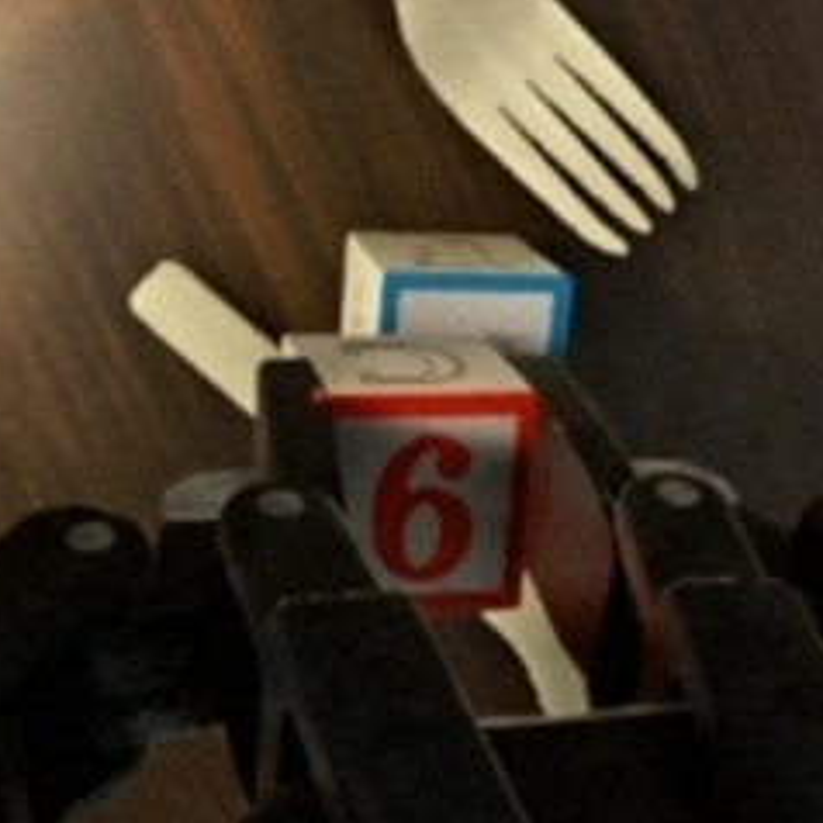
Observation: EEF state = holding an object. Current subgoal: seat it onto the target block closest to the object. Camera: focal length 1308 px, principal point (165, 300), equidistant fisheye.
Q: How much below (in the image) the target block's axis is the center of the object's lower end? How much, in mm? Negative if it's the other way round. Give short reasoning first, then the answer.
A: Leading end at (378, 432), target block at (470, 368)
Gap along the axis ≈ 1.7 mm
Pushed straight on, it lands at (376, 428)
Its miss has a component of 58.9 px down in the image
Scale that way ≈ 6.59 px/mm
Offset = 58.9 / 6.59 = 8.9 mm
Answer: 8.9

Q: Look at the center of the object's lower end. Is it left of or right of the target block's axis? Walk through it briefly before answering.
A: Leading end at (378, 432), target block at (470, 368)
Gap along the axis ≈ 1.7 mm
Pushed straight on, it lands at (376, 428)
Its miss has a component of 90.8 px left
Scale that way ≈ 6.7 px/mm
Offset = 90.8 / 6.7 = 13.6 mm
Answer: Left

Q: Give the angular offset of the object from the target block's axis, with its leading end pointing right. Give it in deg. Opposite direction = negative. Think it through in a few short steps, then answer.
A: Leading end at (378, 432)
30 mm back along its center line: (415, 508)
If it were straight, that would be at (416, 508)
The difference has a component of 0.7 px left
At about 7.94 px/mm, that's 0.7 / 7.94 = 0.1 mm
Its tail end leans asin(0.1 / 30) = 0° that way
Answer: 0

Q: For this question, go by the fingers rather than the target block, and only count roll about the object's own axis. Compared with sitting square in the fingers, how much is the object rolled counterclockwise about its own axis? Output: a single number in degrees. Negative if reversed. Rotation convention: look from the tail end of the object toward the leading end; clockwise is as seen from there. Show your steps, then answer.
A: Across its leading end, its midline runs from (280, 432) to (474, 430)
Square in the fingers, that would run from (280, 432) to (474, 430)
So it's rolled about 0°
Answer: 0

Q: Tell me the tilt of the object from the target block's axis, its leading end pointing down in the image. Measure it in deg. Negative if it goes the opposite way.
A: 0

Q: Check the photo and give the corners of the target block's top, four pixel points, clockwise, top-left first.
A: (376, 271), (573, 275), (556, 459), (365, 460)

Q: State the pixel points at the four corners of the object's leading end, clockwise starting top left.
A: (282, 332), (480, 332), (466, 524), (277, 527)

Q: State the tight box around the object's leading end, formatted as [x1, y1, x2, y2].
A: [277, 332, 480, 527]

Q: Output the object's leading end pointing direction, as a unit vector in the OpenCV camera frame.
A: [0.00, -0.22, 0.98]
